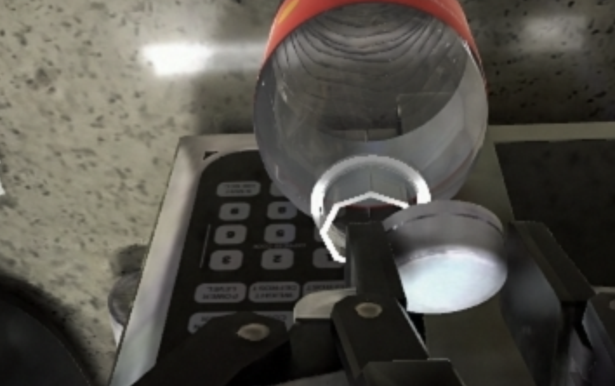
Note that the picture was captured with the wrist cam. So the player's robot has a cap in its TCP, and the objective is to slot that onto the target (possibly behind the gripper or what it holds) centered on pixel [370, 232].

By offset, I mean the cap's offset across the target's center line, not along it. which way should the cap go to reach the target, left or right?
left

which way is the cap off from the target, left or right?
right

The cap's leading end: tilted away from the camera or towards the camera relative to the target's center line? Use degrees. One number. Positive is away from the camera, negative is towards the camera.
-17

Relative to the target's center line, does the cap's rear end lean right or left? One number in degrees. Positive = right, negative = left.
1

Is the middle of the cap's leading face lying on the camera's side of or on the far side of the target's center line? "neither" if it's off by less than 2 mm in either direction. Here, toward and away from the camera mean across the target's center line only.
camera's side

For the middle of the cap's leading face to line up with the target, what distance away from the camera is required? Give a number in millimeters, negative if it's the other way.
5.0
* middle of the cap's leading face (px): (436, 237)
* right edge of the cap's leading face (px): (503, 230)
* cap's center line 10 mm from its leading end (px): (442, 277)
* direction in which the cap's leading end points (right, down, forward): [-0.02, -0.83, 0.56]
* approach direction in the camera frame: [0.05, -0.63, 0.78]
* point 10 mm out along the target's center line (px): (371, 260)
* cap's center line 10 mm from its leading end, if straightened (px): (440, 268)
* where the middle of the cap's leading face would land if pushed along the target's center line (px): (432, 209)
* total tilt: 18°
